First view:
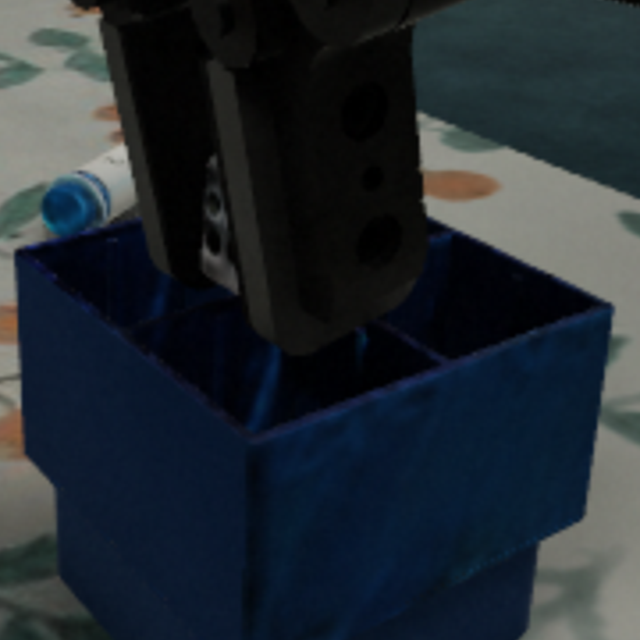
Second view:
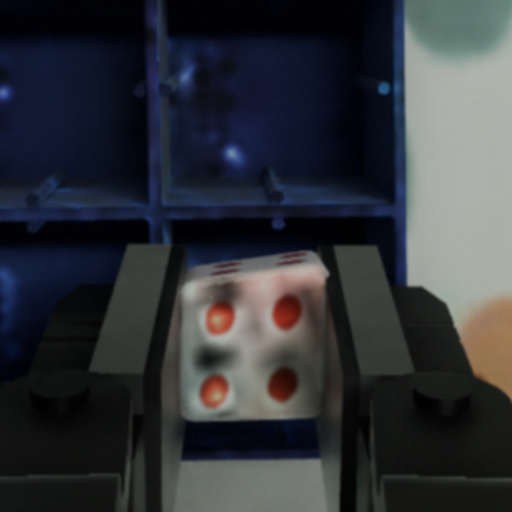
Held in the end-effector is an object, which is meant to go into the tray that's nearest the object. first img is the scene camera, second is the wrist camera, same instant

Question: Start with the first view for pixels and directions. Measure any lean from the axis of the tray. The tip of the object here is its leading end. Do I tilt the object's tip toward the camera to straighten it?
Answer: No.
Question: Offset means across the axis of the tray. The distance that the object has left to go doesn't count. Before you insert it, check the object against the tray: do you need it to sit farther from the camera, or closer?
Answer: Closer
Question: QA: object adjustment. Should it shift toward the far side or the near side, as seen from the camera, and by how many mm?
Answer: Near side, 5 mm
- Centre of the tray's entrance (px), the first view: (281, 347)
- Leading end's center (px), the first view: (285, 285)
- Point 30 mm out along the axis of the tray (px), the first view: (289, 123)
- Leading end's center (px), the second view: (253, 321)
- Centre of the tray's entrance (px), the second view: (279, 333)
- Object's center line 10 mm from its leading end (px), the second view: (253, 334)
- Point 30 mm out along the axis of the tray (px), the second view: (293, 400)
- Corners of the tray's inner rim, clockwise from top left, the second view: (161, 219), (395, 215), (397, 446), (163, 452)
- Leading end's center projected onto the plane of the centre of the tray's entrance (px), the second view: (251, 310)
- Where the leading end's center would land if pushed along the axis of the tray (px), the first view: (283, 330)
